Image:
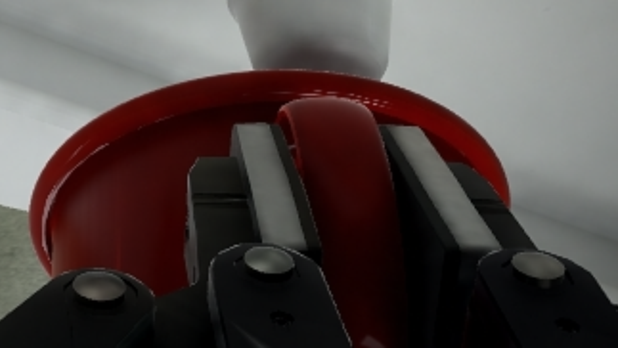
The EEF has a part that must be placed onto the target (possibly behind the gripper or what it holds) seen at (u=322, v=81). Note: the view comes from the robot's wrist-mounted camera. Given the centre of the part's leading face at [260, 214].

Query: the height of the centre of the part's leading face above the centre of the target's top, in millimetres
30.5 mm

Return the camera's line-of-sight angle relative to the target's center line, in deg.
57°

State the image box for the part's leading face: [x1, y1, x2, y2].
[31, 62, 502, 329]

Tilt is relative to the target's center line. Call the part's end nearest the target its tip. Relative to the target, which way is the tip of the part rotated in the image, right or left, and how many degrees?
Left, 2 degrees

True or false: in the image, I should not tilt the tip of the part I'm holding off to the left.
True

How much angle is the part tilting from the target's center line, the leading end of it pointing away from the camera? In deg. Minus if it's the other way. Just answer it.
+7

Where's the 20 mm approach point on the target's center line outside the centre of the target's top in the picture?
[331, 164]

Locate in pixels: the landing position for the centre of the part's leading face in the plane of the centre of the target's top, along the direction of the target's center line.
[251, 85]
